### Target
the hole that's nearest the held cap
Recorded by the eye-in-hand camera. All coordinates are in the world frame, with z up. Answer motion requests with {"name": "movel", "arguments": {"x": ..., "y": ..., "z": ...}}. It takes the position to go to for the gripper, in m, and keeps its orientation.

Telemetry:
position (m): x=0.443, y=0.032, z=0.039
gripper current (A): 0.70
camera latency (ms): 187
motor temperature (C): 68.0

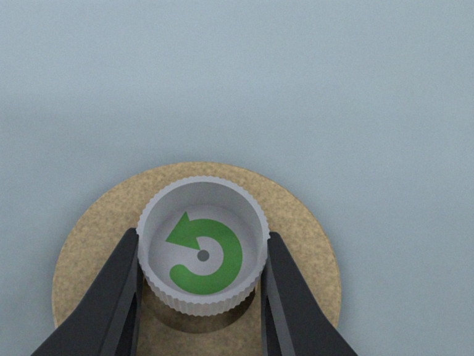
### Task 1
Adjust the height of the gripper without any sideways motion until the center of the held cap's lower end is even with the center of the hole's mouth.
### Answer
{"name": "movel", "arguments": {"x": 0.443, "y": 0.032, "z": 0.031}}
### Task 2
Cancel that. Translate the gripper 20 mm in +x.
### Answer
{"name": "movel", "arguments": {"x": 0.463, "y": 0.032, "z": 0.039}}
